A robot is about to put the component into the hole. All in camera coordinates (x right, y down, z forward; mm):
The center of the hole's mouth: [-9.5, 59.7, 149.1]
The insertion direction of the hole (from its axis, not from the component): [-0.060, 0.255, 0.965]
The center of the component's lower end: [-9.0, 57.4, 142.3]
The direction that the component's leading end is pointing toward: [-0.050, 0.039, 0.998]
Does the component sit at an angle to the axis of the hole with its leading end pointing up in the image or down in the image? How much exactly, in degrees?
Up, 13°

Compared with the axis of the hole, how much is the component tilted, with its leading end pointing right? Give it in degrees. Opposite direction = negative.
0

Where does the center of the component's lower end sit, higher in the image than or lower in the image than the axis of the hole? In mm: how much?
Higher, 0.4 mm
